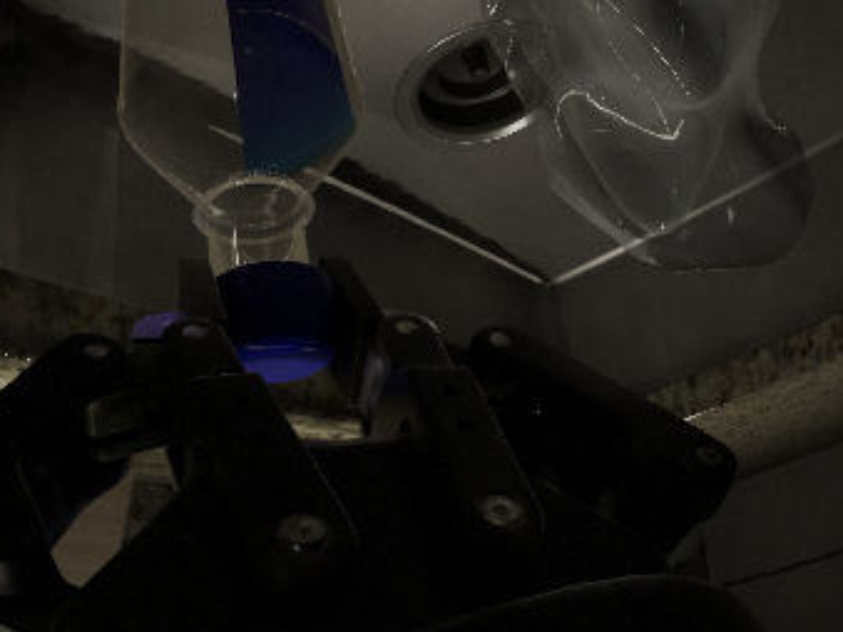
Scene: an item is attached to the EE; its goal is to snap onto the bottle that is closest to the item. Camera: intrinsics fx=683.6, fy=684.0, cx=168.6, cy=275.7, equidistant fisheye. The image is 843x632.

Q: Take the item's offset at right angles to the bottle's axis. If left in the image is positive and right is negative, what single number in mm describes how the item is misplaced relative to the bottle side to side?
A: -1.5 mm
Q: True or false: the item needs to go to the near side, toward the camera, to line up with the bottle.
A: False
